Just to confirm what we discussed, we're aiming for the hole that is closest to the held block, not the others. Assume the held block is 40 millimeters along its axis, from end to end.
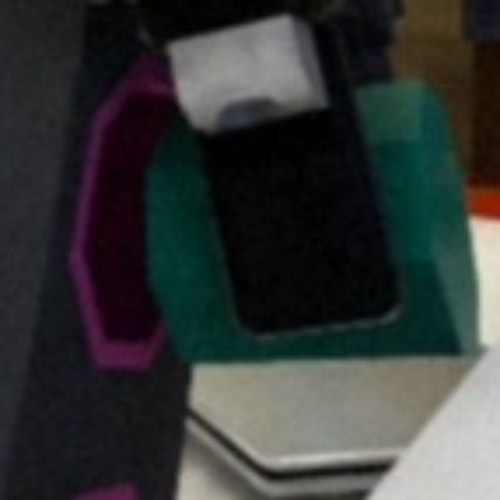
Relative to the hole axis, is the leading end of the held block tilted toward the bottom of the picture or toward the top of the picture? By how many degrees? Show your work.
Leading end at (195, 238)
30 mm back along its center line: (383, 222)
If it were straight, that would be at (385, 265)
The difference has a component of 41.8 px toward the top of the picture
At about 7.05 px/mm, that's 41.8 / 7.05 = 5.9 mm
Its back end leans asin(5.9 / 30) = 11° that way, so its leading end points toward the bottom of the picture
=> down, 11 degrees
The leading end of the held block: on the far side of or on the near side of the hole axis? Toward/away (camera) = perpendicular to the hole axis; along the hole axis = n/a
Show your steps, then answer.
Leading end at (195, 238), hole at (147, 208)
Gap along the axis ≈ 7.8 mm
Pushed straight in, it lands at (150, 232)
Its miss has a component of 6.3 px to the far side
Scale that way ≈ 2.44 px/mm
Offset = 6.3 / 2.44 = 2.6 mm
=> far side
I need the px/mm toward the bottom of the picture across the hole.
6.4
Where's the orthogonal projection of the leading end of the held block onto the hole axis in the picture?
(191, 214)
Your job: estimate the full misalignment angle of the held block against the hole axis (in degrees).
12 degrees
